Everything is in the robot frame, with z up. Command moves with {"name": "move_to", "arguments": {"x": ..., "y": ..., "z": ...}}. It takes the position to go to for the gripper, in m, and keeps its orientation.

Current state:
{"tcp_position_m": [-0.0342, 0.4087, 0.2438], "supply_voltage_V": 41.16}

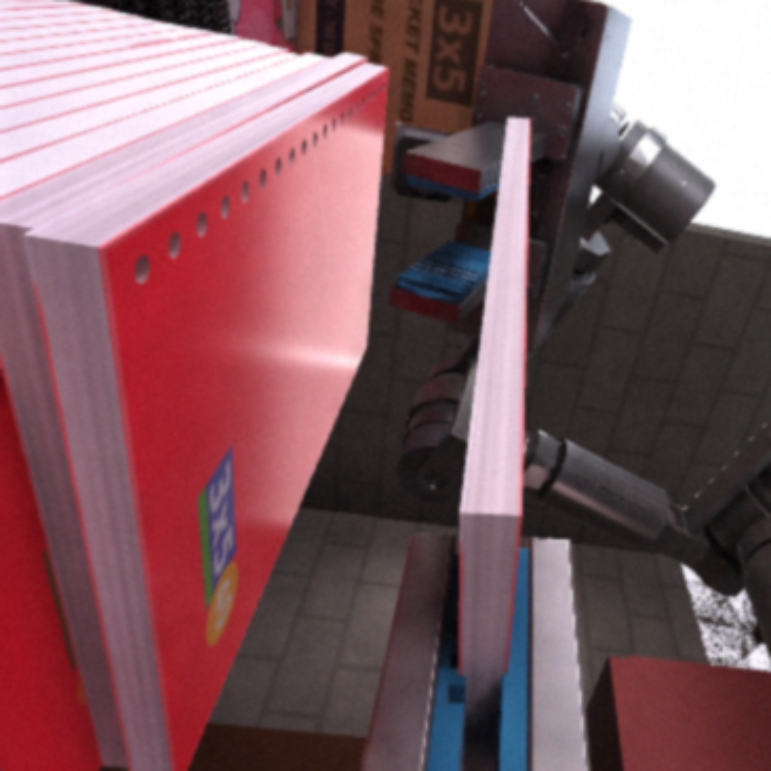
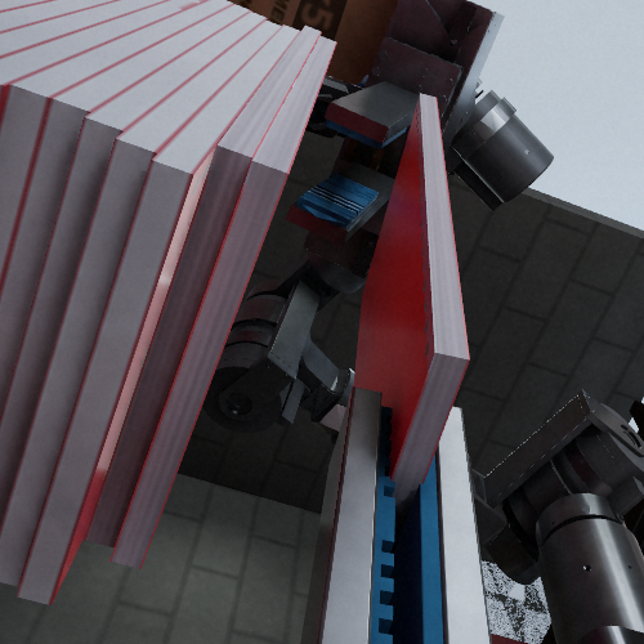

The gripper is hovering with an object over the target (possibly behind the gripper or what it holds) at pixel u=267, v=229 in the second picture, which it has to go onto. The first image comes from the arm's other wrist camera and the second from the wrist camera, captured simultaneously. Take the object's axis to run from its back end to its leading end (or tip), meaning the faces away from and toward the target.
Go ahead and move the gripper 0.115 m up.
{"name": "move_to", "arguments": {"x": -0.0342, "y": 0.4087, "z": 0.3588}}
